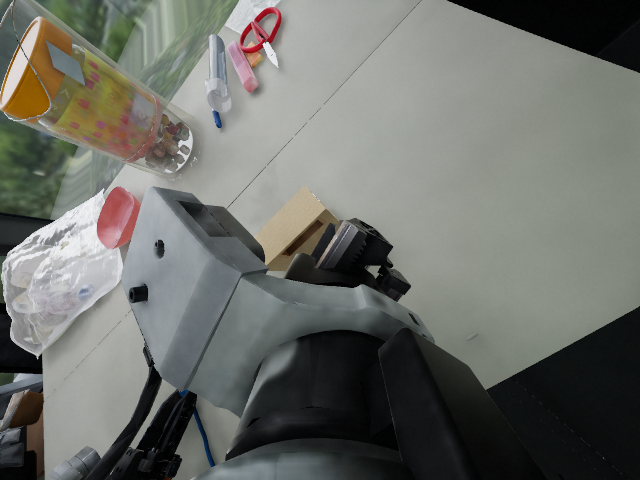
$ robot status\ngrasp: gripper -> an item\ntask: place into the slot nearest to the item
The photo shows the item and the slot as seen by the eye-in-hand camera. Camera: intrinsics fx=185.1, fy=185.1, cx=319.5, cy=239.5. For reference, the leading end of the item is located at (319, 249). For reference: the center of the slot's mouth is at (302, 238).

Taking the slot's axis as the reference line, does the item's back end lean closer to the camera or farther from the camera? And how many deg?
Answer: closer, 5.3°
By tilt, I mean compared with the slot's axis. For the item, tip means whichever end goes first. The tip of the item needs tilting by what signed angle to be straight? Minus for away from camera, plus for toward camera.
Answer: +5.3°
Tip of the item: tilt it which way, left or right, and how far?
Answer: 11.2° to the right
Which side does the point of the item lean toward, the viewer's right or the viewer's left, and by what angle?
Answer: The viewer's left, 11.2°
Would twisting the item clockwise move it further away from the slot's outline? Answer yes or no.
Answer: No
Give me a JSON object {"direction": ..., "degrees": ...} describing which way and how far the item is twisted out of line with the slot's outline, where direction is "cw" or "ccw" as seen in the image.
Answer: {"direction": "ccw", "degrees": 12.9}
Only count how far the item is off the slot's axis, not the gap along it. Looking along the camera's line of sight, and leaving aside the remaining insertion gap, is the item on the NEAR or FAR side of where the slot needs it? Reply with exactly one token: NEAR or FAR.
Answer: NEAR
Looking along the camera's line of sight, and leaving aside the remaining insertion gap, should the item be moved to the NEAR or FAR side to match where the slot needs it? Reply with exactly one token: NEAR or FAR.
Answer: FAR
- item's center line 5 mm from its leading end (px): (323, 252)
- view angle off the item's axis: 66.5°
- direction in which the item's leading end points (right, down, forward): [-0.71, -0.56, 0.42]
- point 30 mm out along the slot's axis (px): (318, 258)
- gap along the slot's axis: 33 mm
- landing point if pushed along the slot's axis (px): (299, 224)
